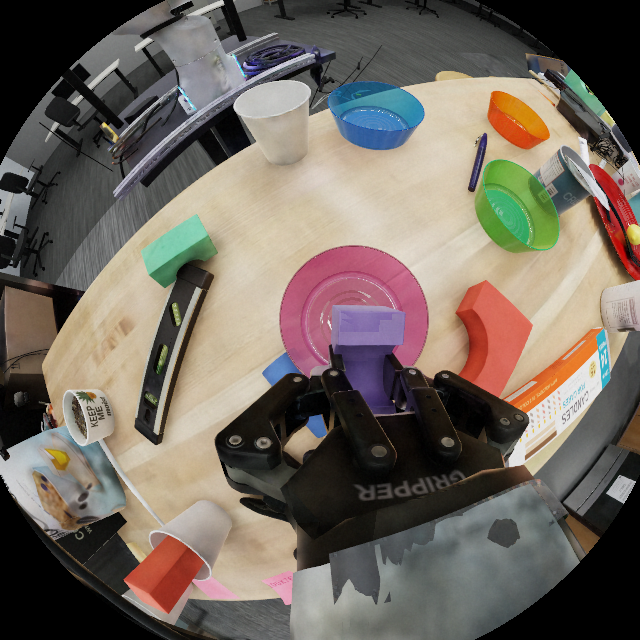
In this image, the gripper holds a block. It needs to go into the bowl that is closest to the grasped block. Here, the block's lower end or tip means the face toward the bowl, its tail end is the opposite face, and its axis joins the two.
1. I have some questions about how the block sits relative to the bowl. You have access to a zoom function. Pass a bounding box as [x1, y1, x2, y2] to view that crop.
[120, 170, 510, 560]
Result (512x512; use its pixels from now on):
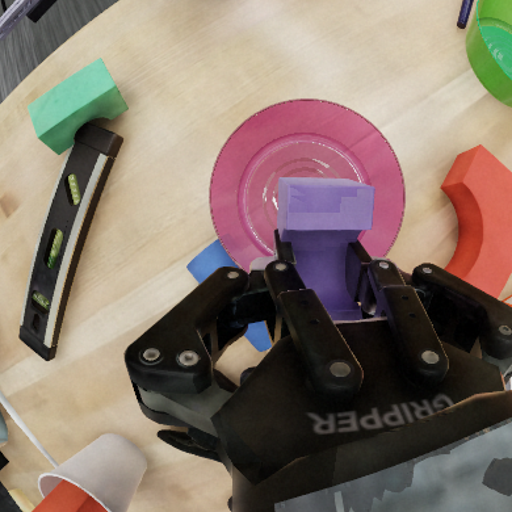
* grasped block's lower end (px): (310, 247)
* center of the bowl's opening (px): (308, 193)
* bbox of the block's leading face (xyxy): [273, 176, 348, 309]
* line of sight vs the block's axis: 20 degrees
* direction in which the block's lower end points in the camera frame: [-0.05, -0.14, 0.99]

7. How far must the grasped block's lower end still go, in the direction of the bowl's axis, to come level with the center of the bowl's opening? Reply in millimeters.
Unclear from nearly end-on: probably 0 to 16 mm. A look from the side would settle it.
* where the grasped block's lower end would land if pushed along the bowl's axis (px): (309, 245)
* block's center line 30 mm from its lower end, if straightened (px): (314, 251)

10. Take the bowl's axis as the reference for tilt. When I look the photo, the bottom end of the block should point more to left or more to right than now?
right

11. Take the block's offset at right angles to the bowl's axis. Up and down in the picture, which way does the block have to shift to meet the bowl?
Up

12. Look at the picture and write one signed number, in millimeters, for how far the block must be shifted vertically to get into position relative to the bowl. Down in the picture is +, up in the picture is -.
-30.3 mm

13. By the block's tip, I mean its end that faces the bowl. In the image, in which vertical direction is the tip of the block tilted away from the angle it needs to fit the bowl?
Up
